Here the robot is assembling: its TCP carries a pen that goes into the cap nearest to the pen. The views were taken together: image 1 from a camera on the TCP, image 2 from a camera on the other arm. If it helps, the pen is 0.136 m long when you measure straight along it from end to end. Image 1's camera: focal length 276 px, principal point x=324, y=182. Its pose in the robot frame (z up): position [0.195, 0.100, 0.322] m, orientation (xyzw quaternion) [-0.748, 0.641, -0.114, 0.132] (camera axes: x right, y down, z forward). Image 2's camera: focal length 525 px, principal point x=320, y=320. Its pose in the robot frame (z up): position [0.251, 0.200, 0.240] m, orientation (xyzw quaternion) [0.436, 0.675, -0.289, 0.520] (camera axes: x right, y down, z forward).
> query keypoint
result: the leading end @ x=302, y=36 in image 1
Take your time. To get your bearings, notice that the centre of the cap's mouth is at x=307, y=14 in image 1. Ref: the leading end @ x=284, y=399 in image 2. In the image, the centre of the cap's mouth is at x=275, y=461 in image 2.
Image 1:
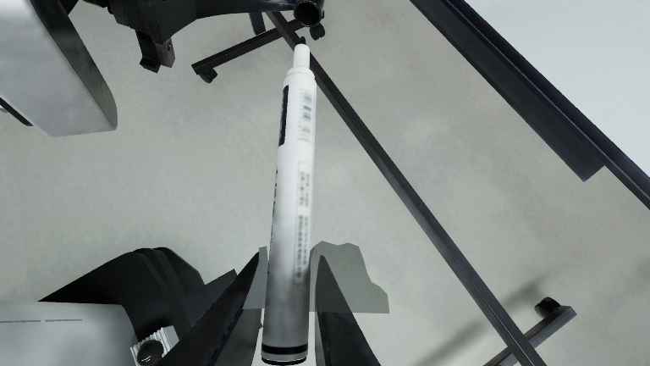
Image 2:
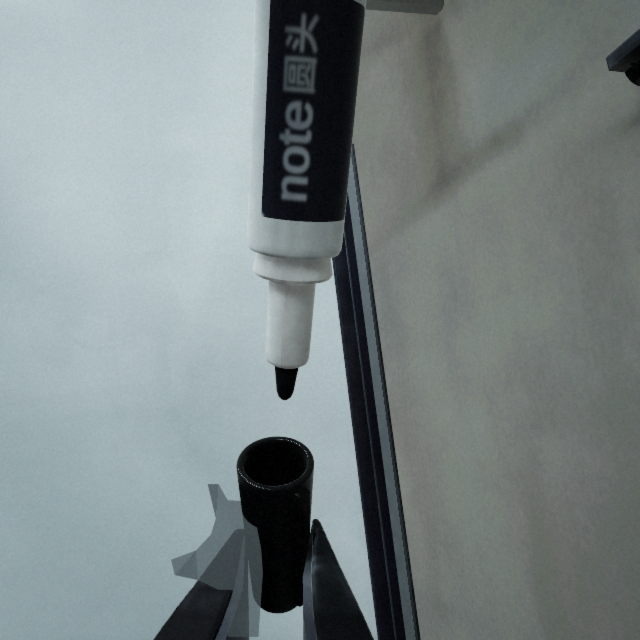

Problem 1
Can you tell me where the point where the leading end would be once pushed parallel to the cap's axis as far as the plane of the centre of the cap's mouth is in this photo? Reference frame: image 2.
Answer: x=285, y=458

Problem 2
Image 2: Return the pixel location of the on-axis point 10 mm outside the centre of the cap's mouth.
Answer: x=274, y=417

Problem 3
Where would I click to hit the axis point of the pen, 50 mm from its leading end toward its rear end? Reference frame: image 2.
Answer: x=305, y=86

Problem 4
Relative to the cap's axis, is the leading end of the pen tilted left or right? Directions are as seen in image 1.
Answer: Left

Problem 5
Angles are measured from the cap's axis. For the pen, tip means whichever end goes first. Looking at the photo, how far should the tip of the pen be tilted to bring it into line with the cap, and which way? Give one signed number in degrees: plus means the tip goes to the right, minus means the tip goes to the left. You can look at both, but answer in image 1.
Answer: 9°

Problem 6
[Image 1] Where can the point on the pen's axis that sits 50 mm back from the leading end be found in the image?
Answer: x=297, y=129

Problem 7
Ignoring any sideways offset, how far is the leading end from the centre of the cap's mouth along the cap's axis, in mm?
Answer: 13.6 mm

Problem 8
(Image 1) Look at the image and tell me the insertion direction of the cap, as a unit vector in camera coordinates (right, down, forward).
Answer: [0.15, -0.91, 0.39]

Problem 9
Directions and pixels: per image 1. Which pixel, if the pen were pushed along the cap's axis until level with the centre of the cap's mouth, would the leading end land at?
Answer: x=307, y=18

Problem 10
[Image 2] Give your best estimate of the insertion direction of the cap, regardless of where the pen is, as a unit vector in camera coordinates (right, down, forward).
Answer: [-0.02, 0.88, 0.47]

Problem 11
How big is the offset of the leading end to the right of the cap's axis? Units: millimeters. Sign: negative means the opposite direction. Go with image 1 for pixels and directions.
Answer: 0.6

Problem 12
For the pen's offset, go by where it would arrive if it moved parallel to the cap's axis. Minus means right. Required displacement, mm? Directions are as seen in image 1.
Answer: 0.6 mm

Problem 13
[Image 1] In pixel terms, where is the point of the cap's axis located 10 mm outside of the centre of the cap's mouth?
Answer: x=303, y=28

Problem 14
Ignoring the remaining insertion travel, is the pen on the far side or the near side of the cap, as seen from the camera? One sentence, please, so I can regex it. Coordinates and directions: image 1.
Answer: It is on the far side.

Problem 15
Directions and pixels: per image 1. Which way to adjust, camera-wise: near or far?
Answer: Near.

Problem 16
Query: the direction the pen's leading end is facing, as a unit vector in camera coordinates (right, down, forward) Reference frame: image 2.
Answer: [-0.08, 0.94, 0.32]

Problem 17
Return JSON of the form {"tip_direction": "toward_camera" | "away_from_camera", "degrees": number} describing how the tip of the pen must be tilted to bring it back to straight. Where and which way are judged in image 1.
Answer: {"tip_direction": "away_from_camera", "degrees": 3}

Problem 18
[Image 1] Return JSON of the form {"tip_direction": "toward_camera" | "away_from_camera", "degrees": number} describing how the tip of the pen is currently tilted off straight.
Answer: {"tip_direction": "toward_camera", "degrees": 3}

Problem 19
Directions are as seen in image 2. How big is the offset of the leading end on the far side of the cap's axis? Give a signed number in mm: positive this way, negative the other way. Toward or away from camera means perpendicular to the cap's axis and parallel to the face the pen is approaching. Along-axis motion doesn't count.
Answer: 0.5

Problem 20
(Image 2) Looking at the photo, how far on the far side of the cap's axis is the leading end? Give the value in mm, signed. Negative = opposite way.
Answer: 0.5

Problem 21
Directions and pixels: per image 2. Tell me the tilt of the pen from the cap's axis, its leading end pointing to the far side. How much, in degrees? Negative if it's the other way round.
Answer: -9

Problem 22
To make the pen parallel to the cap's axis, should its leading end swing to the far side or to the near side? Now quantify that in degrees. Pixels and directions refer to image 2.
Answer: Far side, 9°
